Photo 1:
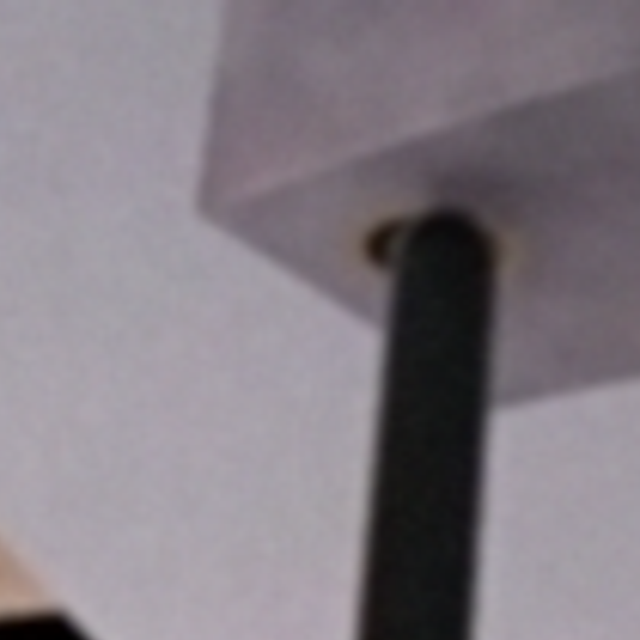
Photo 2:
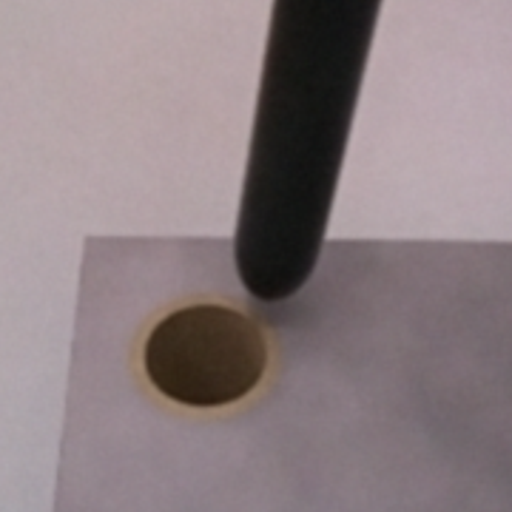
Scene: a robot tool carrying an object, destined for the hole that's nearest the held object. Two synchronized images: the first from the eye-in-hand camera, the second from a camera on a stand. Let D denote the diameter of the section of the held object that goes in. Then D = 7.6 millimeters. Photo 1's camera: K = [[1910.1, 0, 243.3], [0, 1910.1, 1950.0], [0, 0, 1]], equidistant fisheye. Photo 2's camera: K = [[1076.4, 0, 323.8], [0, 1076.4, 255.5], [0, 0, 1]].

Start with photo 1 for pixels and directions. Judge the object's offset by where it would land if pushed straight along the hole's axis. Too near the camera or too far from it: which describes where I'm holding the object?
Too near the camera.
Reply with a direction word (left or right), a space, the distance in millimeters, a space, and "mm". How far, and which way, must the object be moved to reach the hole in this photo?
left 1 mm
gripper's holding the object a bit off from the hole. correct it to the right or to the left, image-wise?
to the left
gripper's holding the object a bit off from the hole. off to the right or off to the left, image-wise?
to the right
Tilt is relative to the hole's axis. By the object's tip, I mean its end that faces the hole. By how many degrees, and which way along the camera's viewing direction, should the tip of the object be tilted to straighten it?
9.5° toward the camera
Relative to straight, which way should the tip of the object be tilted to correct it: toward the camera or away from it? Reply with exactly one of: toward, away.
toward
